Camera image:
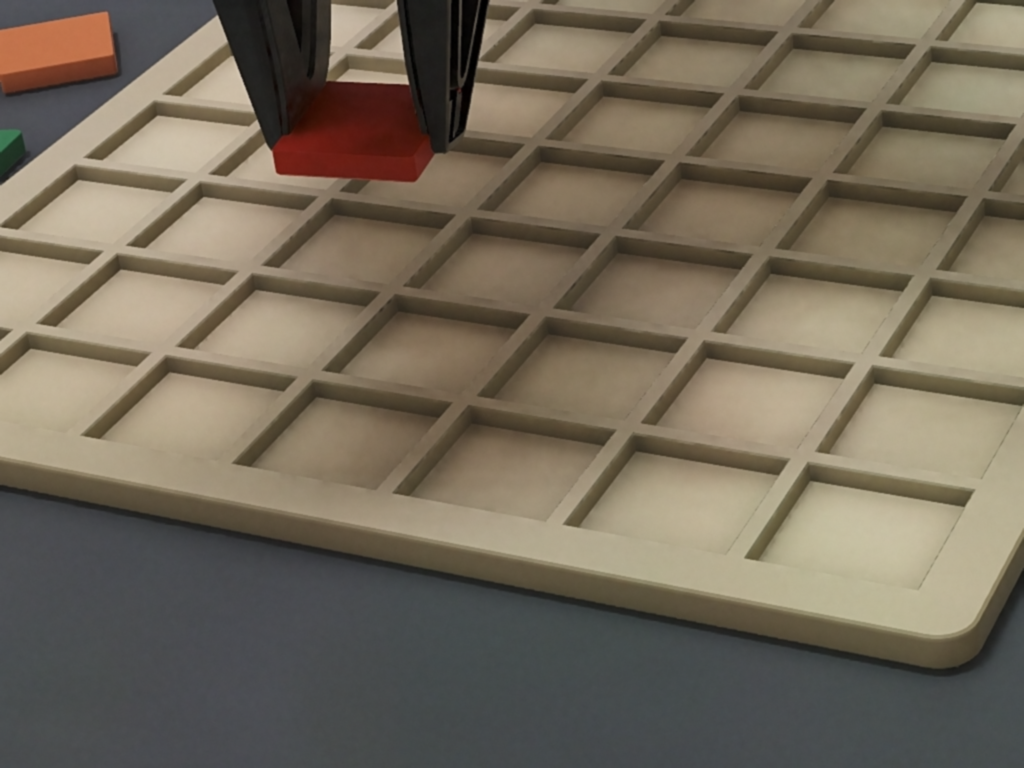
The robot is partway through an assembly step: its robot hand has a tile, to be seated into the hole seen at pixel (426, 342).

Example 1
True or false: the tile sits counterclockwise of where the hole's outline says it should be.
True.
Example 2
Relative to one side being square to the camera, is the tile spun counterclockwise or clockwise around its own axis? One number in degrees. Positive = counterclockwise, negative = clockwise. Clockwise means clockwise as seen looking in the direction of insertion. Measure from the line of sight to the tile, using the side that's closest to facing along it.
-25
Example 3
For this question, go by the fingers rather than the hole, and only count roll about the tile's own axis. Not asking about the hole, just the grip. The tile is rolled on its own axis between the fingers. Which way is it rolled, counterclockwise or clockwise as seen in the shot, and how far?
Clockwise, 7°
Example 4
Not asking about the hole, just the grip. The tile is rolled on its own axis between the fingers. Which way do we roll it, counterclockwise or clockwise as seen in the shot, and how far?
Counterclockwise, 7°
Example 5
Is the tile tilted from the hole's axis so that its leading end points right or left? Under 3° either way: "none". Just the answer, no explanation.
none
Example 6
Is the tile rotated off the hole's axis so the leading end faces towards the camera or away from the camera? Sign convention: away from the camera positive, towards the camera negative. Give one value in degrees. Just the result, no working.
1
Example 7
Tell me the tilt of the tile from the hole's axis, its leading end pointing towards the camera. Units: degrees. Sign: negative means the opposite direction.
-1
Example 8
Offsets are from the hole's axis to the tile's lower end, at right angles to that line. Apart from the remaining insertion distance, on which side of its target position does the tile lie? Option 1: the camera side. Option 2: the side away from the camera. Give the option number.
2
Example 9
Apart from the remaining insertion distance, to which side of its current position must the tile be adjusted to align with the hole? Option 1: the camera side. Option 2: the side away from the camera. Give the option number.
1
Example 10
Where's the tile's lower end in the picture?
(371, 143)
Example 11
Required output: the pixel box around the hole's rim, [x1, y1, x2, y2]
[322, 294, 529, 393]
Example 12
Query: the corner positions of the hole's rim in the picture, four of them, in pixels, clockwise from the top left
(395, 294), (529, 314), (460, 393), (322, 370)
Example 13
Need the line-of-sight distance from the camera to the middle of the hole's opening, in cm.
45.8 cm
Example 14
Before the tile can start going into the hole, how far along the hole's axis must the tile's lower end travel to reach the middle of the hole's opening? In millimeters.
33.7 mm
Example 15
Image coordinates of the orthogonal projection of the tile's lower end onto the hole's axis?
(400, 167)
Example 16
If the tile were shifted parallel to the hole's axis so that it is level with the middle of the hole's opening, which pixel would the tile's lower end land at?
(397, 315)
